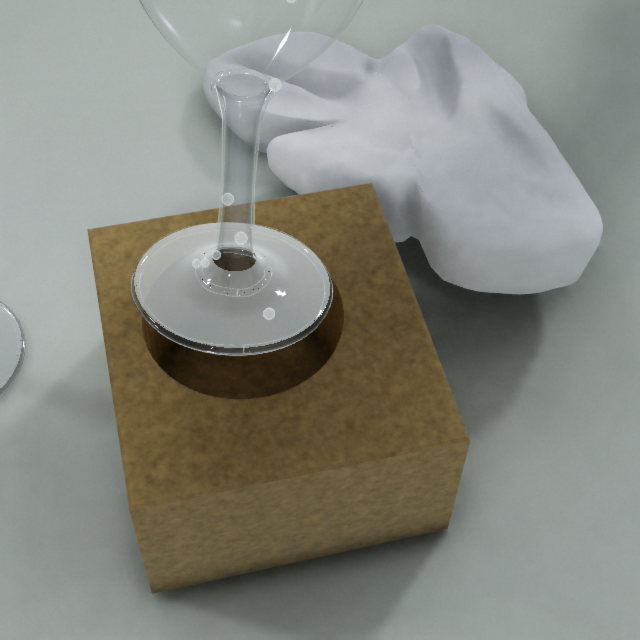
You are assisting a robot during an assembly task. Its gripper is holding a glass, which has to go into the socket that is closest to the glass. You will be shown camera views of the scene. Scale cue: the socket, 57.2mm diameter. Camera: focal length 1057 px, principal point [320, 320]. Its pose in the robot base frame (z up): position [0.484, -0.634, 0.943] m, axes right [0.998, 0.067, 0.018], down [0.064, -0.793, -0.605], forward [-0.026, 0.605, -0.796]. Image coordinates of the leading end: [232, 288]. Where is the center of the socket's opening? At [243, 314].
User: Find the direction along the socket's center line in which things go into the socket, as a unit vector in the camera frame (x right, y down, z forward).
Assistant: [-0.02, 0.61, 0.80]
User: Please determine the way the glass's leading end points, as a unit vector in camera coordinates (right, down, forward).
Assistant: [-0.10, 0.75, 0.66]
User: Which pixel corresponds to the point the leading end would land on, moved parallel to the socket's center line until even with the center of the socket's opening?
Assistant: [234, 308]
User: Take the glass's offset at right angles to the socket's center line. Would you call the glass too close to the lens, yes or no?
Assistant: No
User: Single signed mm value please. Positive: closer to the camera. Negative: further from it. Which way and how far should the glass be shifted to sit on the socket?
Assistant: 2
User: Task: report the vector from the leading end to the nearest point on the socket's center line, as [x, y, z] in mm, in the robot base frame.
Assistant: [2.8, -1.9, 0.0]
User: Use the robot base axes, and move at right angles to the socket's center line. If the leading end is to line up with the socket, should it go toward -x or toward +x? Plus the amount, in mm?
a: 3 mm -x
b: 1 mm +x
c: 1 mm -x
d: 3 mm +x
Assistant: d
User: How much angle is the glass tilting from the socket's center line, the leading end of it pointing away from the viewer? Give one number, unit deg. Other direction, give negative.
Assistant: -10.8
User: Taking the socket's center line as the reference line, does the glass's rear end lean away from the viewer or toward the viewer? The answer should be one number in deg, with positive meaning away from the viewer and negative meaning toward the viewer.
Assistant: 10.8
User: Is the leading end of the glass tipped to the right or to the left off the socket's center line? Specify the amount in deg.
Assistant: left, 5.9°
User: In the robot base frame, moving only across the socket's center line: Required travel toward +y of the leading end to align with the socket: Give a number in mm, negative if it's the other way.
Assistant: -2
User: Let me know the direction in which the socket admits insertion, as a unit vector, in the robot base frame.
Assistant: [0.00, 0.00, -1.00]
